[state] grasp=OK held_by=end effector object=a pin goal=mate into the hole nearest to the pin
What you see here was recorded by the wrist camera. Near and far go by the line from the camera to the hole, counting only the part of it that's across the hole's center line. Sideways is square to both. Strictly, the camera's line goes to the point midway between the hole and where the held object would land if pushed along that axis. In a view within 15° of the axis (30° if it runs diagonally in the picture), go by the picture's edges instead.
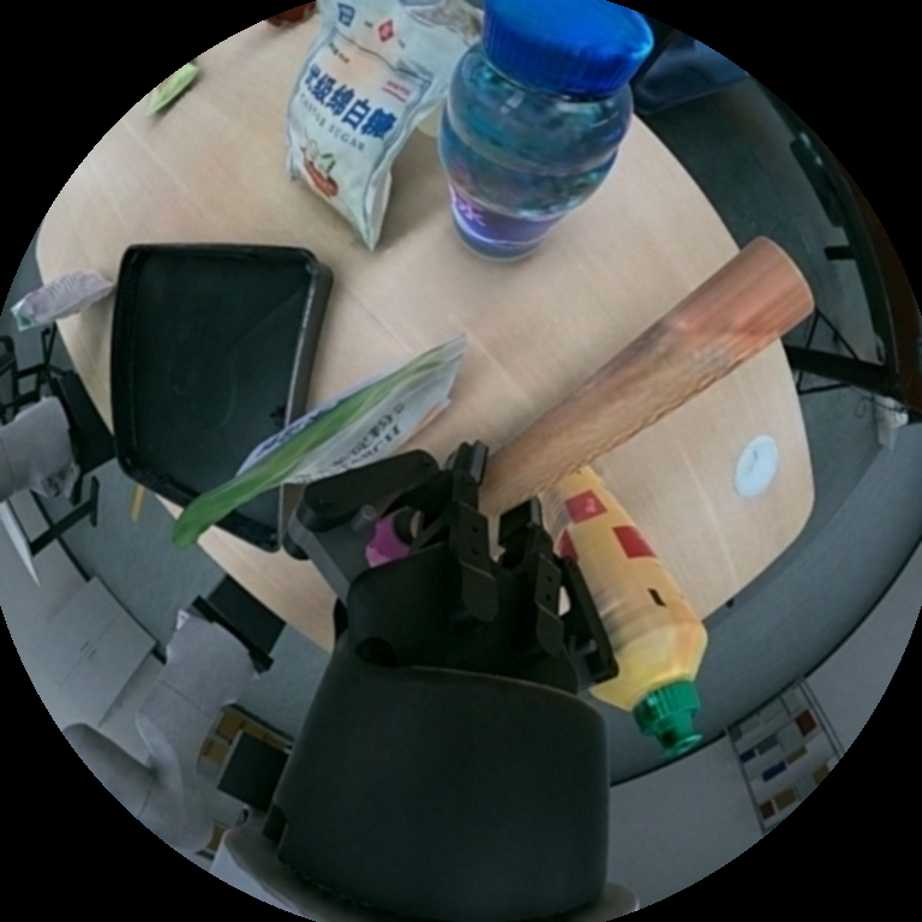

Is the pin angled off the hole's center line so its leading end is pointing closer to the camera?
Yes
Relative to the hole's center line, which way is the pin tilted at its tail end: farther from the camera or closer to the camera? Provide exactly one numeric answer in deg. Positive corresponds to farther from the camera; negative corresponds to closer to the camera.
+4
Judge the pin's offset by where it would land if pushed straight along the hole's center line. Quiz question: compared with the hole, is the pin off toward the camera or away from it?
Away from it
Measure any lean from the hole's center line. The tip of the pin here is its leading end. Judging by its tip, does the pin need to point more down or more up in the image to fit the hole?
up
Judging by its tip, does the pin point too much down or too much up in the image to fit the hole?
down
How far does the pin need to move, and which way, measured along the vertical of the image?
7.4 mm toward the top
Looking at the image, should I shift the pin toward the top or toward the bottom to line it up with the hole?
Shift it toward the top of the image.
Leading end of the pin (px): [428, 529]
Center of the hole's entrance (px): [413, 526]
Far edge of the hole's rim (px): [428, 517]
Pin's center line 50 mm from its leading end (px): [467, 504]
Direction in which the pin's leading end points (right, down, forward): [-0.51, 0.44, 0.74]
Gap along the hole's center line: 12.4 mm
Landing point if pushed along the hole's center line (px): [421, 533]
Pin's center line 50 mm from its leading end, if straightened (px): [465, 509]
